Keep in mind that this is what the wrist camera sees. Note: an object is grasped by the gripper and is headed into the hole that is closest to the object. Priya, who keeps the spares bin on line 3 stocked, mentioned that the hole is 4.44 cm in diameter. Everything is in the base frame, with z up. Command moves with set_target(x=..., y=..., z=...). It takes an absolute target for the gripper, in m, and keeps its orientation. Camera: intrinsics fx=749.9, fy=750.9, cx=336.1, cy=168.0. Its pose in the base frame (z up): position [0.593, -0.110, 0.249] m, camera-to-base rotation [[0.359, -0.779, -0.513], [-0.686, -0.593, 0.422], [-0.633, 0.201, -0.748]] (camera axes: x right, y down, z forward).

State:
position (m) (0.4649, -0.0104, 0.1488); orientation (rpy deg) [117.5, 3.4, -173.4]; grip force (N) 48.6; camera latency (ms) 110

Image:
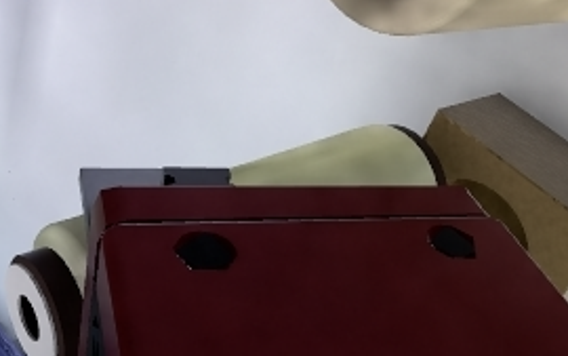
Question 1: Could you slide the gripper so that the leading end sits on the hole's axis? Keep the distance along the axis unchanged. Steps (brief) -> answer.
Now at (0.4649, -0.0104, 0.1488)
Move by (-0.0107, -0.0244, 0.0000)
x: 0.4649 - 0.0107 = 0.4542
y: -0.0104 - 0.0244 = -0.0348
z: 0.1488 + 0.0000 = 0.1488
Final answer: set_target(x=0.4542, y=-0.0348, z=0.1488)
